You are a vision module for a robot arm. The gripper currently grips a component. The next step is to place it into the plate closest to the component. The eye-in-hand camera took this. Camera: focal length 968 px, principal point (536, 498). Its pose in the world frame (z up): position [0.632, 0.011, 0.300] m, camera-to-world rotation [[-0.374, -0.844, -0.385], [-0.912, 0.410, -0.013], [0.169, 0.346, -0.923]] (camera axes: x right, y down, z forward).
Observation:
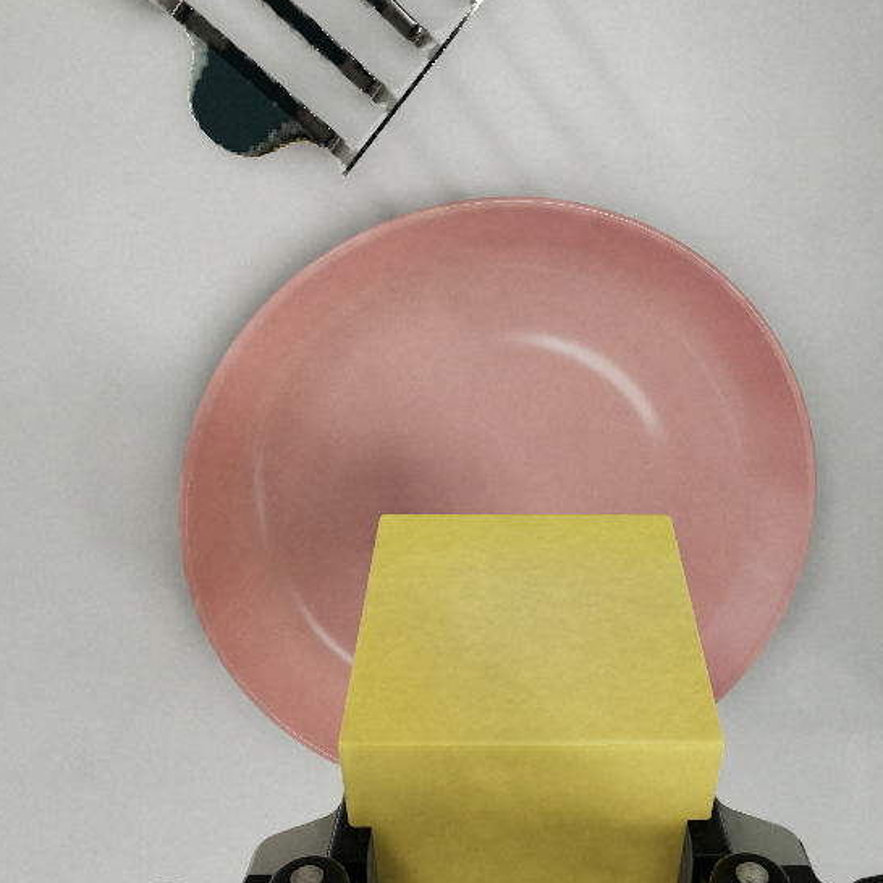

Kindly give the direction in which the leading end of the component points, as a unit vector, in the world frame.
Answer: [0.17, -0.22, -0.96]
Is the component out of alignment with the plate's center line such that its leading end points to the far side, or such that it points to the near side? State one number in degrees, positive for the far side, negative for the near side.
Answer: -11
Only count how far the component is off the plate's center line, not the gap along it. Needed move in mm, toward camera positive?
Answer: -15.6 mm
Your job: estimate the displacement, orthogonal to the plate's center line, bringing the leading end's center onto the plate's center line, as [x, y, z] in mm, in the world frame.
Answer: [-16.0, -4.2, 0.0]
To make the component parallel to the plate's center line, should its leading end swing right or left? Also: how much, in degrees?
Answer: 12 degrees left
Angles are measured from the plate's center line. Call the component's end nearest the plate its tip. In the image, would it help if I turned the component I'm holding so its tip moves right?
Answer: No
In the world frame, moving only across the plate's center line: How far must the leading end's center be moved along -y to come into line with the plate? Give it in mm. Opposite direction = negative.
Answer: 4.2
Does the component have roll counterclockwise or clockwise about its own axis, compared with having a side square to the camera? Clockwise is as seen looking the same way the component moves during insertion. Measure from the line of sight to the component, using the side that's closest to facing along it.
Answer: Clockwise
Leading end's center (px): (524, 619)
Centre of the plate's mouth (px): (514, 531)
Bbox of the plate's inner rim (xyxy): [189, 207, 806, 790]
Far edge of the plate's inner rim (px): (600, 770)
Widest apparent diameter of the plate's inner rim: 627 px
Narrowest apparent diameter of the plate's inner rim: 574 px
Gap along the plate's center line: 82.4 mm
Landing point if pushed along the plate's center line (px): (481, 493)
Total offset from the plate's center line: 16.5 mm
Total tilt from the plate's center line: 16 degrees
